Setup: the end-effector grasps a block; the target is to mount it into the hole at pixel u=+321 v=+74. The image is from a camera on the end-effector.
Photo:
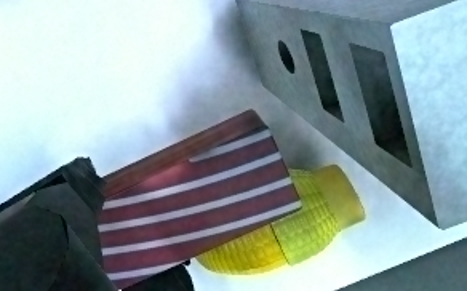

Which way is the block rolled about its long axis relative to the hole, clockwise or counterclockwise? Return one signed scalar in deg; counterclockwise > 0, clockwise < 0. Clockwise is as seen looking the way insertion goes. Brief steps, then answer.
Across its leading end, its midline runs from (260, 114) to (296, 195)
Matched to the hole, that would run from (259, 113) to (296, 196)
So it's rolled about 1° clockwise
So: -1
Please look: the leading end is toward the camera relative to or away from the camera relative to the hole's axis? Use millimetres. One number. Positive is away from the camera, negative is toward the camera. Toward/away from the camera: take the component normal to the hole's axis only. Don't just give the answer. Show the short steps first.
Leading end at (278, 156), hole at (321, 74)
Gap along the axis ≈ 21.1 mm
Pushed straight in, it lands at (357, 127)
Its miss has a component of 9.1 px toward the camera
Scale that way ≈ 1.43 px/mm
Offset = 9.1 / 1.43 = 6.4 mm
So: -6.4
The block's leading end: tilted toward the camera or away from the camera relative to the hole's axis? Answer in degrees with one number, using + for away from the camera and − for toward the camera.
-4
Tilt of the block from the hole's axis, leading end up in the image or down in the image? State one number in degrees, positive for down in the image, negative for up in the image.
-4
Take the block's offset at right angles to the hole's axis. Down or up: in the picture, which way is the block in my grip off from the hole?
down
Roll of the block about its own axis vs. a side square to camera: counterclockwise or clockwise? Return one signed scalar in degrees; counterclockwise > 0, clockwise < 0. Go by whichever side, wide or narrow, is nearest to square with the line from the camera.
-33
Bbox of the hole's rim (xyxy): [299, 28, 345, 123]
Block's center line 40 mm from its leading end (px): (135, 220)
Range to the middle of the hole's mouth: 11.6 cm
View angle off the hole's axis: 70°
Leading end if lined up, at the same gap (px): (250, 100)
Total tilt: 6°
